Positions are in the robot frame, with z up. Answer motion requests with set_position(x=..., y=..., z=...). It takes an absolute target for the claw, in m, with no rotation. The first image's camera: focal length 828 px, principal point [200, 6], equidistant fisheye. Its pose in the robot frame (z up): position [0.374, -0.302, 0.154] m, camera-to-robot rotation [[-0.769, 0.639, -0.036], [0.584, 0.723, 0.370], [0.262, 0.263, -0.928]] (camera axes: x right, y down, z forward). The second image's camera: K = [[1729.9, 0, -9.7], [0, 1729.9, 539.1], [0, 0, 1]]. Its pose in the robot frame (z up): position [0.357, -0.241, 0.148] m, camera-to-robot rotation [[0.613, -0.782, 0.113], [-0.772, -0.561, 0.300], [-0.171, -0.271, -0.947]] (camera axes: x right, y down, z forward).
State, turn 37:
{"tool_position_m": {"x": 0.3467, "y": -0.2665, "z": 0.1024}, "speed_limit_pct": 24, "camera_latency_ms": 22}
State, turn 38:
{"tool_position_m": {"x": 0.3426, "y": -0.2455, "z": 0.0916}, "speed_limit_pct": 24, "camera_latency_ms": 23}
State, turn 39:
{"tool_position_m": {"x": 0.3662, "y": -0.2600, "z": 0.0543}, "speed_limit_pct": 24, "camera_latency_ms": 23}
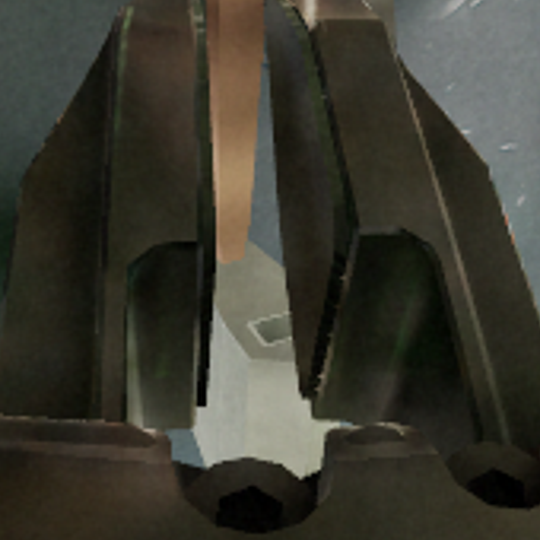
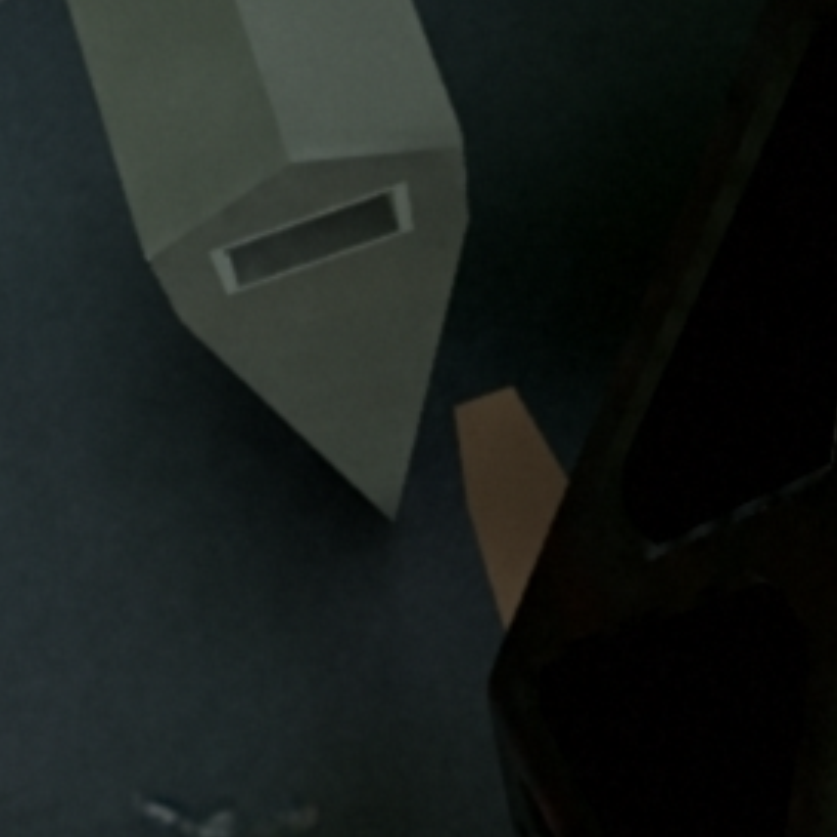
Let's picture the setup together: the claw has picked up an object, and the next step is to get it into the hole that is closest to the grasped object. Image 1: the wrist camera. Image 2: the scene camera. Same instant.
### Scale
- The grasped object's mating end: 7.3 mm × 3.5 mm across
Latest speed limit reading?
24%
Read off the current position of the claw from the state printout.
{"x": 0.3662, "y": -0.2600, "z": 0.0543}
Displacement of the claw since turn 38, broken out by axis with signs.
{"x": 0.0236, "y": -0.0145, "z": -0.0373}
